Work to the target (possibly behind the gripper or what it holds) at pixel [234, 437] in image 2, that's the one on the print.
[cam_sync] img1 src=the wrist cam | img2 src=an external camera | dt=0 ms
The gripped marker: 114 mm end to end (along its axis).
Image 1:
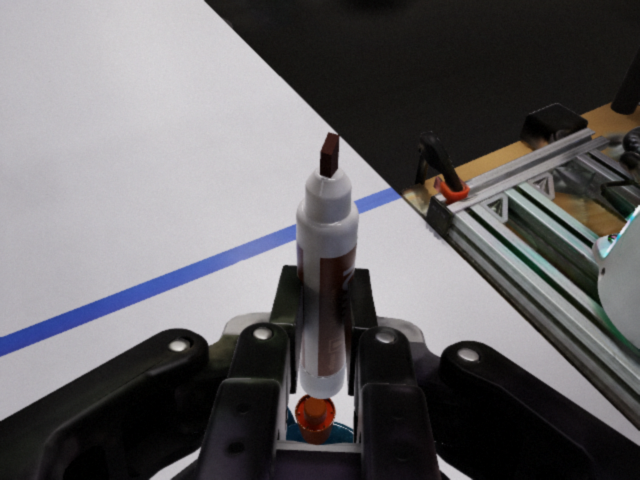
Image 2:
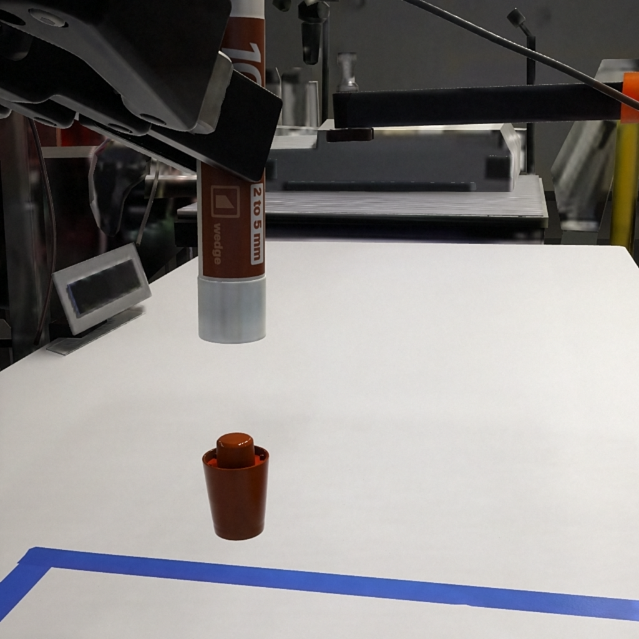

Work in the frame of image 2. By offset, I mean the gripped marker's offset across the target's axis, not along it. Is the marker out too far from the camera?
No
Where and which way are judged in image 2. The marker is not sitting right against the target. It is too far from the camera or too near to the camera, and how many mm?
Too near to the camera, by 3.7 mm.
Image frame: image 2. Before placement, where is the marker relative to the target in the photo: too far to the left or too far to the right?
It's too far to the right.
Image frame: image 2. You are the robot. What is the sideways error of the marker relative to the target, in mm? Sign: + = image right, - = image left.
+0.6 mm
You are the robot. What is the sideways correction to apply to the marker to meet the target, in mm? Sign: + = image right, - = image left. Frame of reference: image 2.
-0.6 mm
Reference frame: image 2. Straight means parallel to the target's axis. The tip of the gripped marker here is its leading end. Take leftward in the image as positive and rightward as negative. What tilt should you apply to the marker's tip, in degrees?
-2°
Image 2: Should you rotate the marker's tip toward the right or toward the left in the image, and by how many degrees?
Toward the right, 2°
